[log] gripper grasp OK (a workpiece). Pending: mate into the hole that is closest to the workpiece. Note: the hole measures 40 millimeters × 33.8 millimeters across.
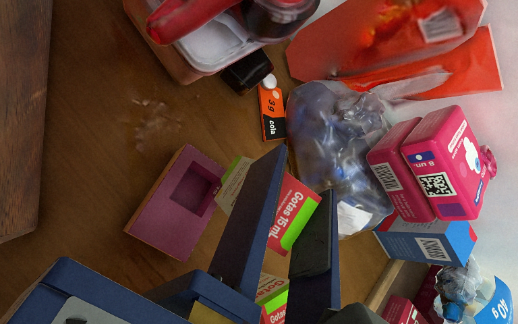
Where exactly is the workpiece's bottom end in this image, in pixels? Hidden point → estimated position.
[240, 185]
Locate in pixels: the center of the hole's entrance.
[197, 188]
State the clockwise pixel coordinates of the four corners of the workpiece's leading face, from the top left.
[237, 154], [268, 176], [242, 215], [209, 195]
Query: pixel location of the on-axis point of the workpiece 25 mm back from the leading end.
[248, 191]
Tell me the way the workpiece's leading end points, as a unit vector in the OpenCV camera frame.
[-0.32, -0.10, 0.94]
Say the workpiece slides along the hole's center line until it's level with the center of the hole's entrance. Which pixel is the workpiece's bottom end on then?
[222, 189]
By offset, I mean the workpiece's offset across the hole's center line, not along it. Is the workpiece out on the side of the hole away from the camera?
Yes
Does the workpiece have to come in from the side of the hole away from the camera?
Yes
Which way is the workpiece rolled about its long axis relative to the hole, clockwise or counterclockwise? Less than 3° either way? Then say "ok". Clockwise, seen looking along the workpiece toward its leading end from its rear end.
ok
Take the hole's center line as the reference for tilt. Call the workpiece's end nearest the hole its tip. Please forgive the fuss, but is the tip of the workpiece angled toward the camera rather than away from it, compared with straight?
No
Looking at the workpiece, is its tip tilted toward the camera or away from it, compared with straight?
away
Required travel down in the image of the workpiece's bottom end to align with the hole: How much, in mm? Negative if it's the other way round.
-6.4
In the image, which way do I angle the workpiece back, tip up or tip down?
Tip down
